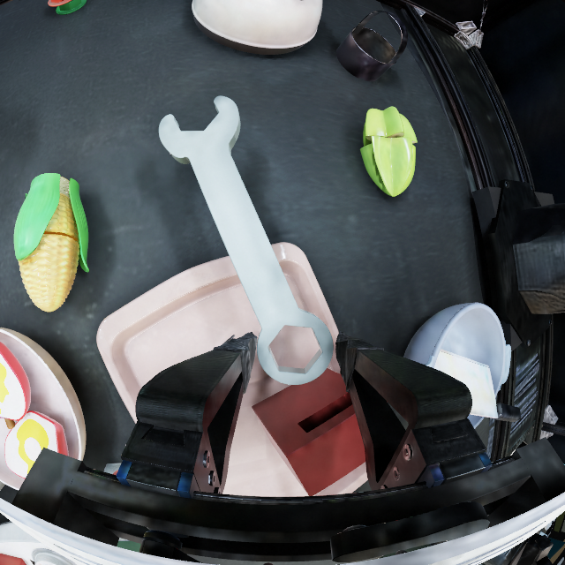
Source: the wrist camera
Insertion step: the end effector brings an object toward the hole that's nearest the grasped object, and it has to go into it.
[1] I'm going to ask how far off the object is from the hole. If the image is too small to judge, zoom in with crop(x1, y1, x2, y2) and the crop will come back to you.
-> crop(100, 190, 450, 540)
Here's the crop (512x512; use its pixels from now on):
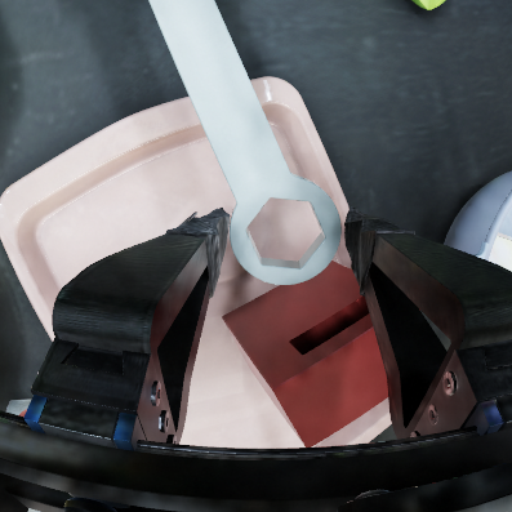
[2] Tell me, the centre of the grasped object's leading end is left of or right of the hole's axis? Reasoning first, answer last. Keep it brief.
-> Leading end at [306, 276], hole at [337, 322]
Gap along the axis ≈ 23.2 mm
Pushed straight in, it lands at [328, 326]
Its miss has a component of 10.3 px left
Scale that way ≈ 2.7 px/mm
Offset = 10.3 / 2.7 = 3.8 mm
Final answer: Left
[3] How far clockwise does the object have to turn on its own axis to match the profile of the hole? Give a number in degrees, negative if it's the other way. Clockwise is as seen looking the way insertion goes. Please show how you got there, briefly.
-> Across its leading end, its midline runs from [287, 284] to [325, 267]
Matched to the hole, that would run from [288, 286] to [323, 265]
So it's rolled about 17° clockwise
Final answer: -17
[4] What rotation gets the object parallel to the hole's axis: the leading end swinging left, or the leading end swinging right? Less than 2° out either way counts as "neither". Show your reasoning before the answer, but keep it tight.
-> Leading end at [306, 276]
50 mm back along its center line: [247, 146]
If it were straight, that would be at [250, 146]
The difference has a component of 3.0 px left
At about 3.02 px/mm, that's 3.0 / 3.02 = 1.0 mm
Its back end leans asin(1.0 / 50) = 1° that way, so its leading end points right
Final answer: neither
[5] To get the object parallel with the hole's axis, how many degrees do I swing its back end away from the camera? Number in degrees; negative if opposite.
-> -3
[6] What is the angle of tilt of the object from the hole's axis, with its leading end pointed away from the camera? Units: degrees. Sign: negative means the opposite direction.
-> -3
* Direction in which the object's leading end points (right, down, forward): [0.41, 0.91, 0.03]
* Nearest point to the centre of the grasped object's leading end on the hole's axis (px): [316, 271]
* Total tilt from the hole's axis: 4°
